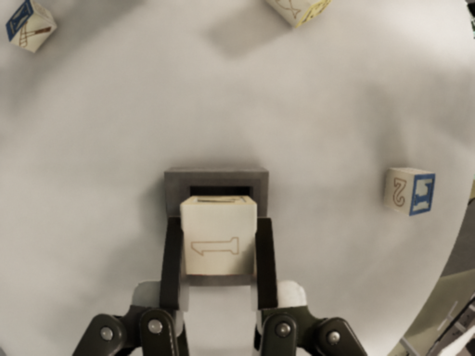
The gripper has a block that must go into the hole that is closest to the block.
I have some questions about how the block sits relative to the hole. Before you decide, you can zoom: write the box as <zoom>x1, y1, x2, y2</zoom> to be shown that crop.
<zoom>150, 160, 280, 290</zoom>
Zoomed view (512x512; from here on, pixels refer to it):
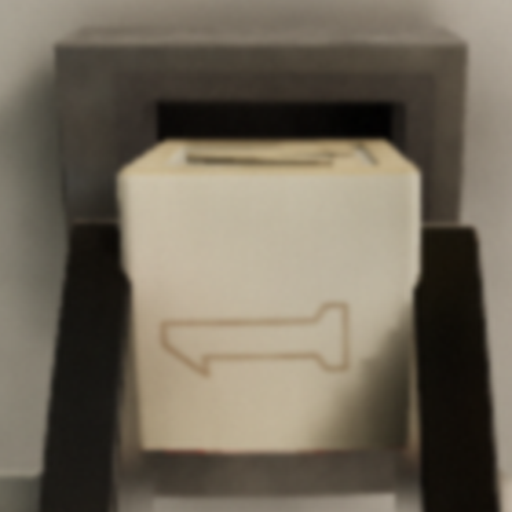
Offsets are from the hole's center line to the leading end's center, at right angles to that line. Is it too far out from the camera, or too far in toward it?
Too far out from the camera, 2 mm.
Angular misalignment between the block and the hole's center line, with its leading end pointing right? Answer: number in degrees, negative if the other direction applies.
+1
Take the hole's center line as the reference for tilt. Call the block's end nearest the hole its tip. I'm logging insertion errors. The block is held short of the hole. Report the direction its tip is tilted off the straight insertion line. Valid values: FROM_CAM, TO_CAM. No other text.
FROM_CAM
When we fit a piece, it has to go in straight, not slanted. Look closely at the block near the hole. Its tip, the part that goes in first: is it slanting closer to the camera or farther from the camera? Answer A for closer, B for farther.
B
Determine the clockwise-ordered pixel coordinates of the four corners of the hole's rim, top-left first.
(142, 100), (406, 99), (398, 337), (156, 340)
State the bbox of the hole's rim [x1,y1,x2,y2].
[142, 99, 406, 340]
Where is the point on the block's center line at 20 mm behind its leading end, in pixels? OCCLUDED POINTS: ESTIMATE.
(273, 293)
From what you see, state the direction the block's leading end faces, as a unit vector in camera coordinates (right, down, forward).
[-0.06, -0.02, 1.00]
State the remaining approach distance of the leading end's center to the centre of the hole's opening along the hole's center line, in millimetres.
5 mm
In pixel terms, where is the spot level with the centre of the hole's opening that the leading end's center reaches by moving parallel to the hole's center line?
(275, 238)
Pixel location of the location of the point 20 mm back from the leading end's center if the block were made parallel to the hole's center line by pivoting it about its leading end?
(277, 318)
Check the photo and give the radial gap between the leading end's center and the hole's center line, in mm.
2
